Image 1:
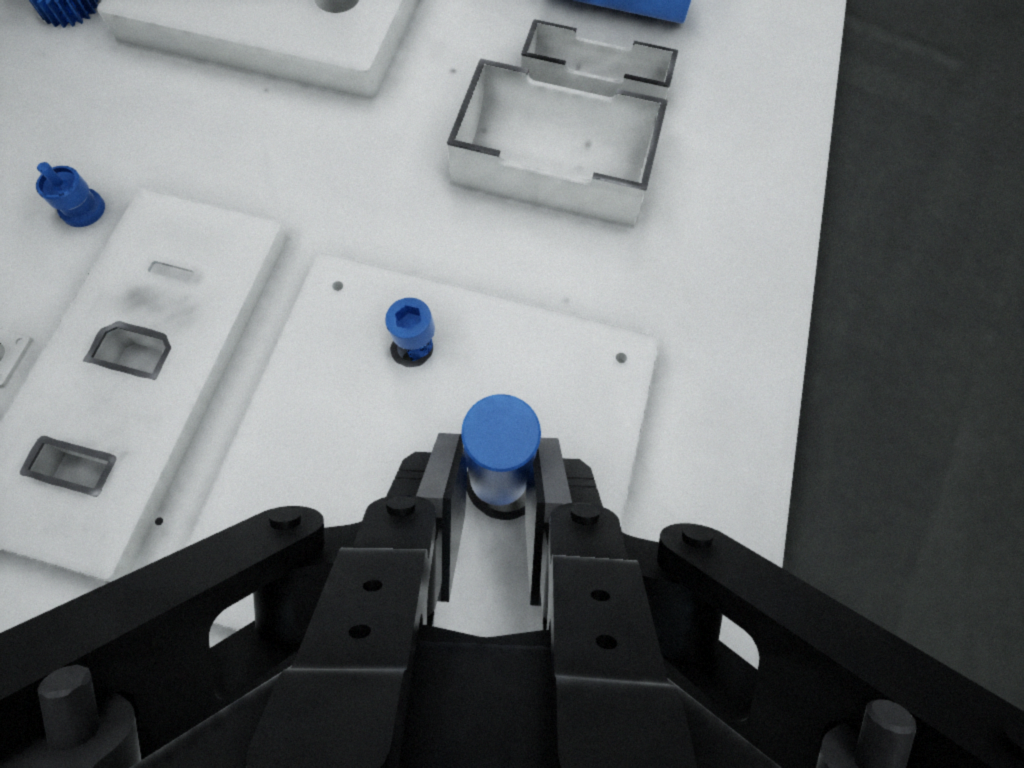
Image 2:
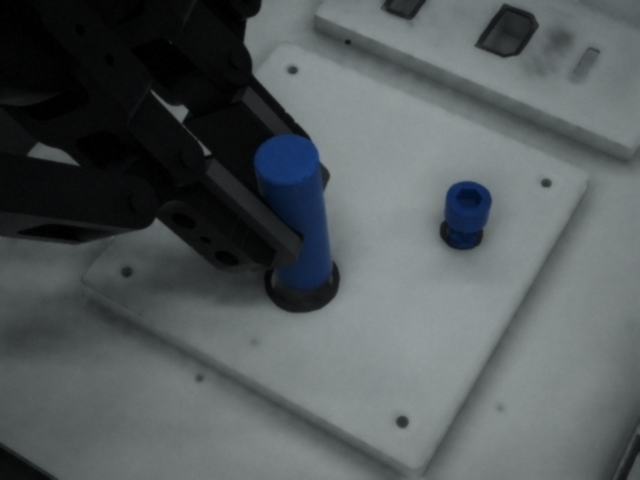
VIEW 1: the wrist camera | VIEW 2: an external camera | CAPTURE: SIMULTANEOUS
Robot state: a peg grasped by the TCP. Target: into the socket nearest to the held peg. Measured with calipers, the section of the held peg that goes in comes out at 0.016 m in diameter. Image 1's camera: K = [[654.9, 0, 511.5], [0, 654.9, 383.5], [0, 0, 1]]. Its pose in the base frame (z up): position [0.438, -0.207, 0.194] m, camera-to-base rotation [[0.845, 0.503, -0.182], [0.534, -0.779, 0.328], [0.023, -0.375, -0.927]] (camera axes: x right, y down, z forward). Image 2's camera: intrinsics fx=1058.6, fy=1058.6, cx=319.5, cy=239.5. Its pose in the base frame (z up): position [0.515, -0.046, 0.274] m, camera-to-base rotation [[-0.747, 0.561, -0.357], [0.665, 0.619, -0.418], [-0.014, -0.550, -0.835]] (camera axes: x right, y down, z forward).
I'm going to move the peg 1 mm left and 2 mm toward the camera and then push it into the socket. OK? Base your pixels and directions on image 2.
Not yet. Swing the peg's top 4 deg right, pivoting on its leading end. Then make that move, and push it straight in.
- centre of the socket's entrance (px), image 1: (506, 480)
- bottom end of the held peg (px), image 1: (499, 476)
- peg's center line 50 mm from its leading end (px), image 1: (499, 431)
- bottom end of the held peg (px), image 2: (304, 268)
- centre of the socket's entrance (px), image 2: (302, 279)
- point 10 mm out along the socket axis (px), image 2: (301, 261)
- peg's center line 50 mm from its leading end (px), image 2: (286, 157)
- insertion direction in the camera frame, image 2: [0.01, 0.55, 0.84]
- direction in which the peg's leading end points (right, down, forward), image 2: [0.08, 0.56, 0.82]
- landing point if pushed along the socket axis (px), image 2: (305, 274)
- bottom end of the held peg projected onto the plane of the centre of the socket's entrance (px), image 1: (499, 479)
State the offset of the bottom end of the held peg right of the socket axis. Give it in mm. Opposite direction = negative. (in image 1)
-2
